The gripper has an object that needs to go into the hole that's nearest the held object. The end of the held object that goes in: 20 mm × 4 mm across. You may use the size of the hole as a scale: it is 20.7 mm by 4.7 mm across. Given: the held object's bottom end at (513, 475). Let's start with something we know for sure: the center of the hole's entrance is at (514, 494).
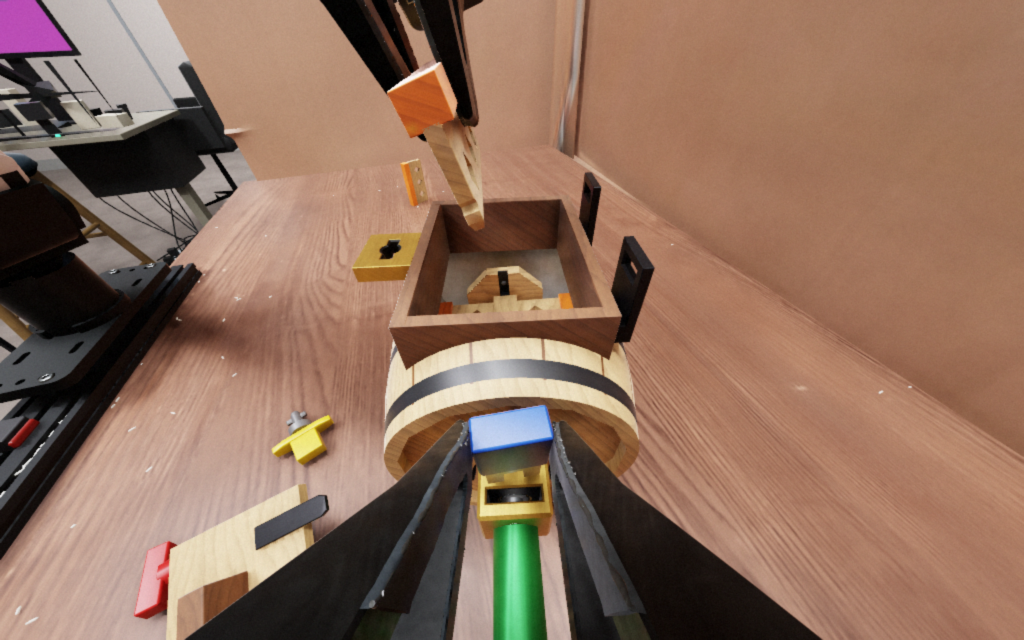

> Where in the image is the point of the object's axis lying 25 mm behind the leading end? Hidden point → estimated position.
(512, 456)
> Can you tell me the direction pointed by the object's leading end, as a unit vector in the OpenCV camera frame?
[0.02, 0.63, 0.77]
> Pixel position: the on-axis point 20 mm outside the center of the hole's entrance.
(512, 473)
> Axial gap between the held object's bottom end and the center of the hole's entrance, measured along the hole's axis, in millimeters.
1.5 mm
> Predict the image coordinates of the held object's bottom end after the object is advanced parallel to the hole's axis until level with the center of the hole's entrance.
(513, 476)
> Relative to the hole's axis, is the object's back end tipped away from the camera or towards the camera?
towards
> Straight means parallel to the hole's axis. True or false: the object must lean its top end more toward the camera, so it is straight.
False
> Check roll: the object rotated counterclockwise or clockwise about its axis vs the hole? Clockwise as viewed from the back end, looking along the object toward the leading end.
counterclockwise
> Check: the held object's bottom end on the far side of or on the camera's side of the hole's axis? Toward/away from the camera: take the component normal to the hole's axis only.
far side
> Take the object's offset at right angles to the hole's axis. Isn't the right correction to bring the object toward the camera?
Yes
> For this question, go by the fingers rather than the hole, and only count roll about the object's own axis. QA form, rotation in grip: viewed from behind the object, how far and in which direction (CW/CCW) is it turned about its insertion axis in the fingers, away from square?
10° CCW
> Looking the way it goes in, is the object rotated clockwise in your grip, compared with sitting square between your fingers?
No
